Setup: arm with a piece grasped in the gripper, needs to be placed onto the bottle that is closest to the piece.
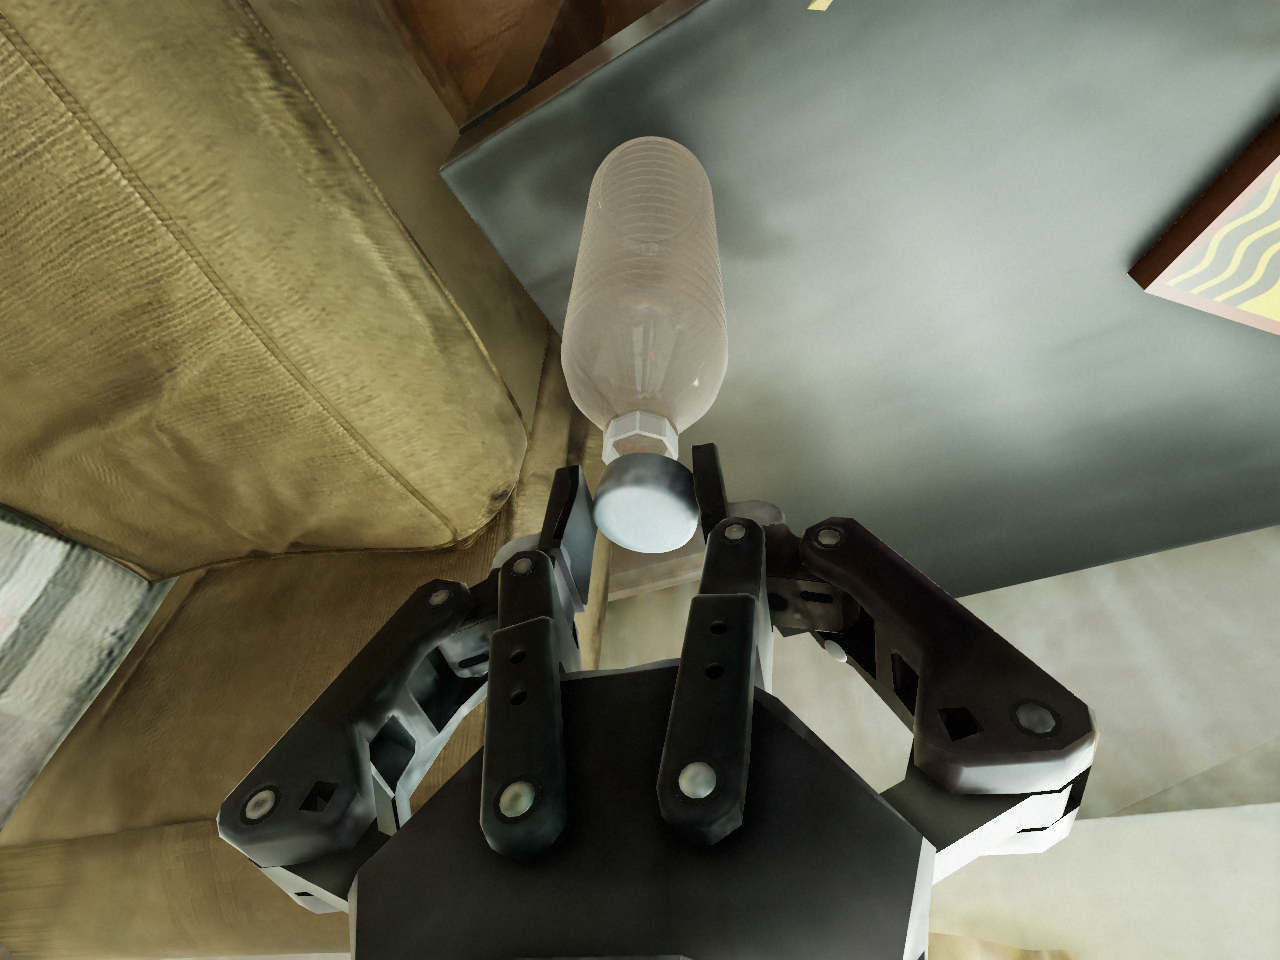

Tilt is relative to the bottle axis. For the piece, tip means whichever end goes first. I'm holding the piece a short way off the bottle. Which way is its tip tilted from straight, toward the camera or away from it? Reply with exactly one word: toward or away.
away
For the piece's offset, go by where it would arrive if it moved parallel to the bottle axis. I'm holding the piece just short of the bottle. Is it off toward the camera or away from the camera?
It's off toward the camera.
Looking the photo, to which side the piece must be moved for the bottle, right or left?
Left
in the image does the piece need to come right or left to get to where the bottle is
left
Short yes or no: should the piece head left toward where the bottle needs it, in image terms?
Yes
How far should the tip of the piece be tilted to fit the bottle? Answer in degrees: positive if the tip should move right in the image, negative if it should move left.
-10°
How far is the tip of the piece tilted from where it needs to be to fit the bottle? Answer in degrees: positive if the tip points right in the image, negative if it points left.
+10°
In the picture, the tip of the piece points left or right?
right
